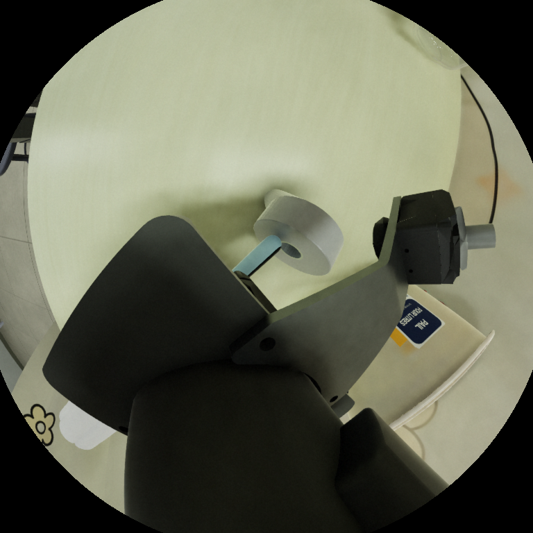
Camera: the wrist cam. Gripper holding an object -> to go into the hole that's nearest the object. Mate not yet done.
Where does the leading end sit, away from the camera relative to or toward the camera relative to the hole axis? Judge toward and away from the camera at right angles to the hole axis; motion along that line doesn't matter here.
Toward

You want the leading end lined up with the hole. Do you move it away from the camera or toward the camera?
Away

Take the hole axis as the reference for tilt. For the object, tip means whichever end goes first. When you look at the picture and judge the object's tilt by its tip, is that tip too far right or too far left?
The tip is too far right.

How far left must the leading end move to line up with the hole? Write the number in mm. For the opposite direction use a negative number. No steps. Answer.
-12.1

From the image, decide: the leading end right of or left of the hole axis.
Left

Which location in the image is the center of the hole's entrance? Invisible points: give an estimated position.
(290, 250)

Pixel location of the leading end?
(278, 238)

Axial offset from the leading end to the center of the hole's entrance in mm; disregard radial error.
1.1 mm

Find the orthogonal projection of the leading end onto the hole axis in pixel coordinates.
(289, 251)

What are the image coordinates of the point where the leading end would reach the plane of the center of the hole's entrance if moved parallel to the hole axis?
(279, 237)
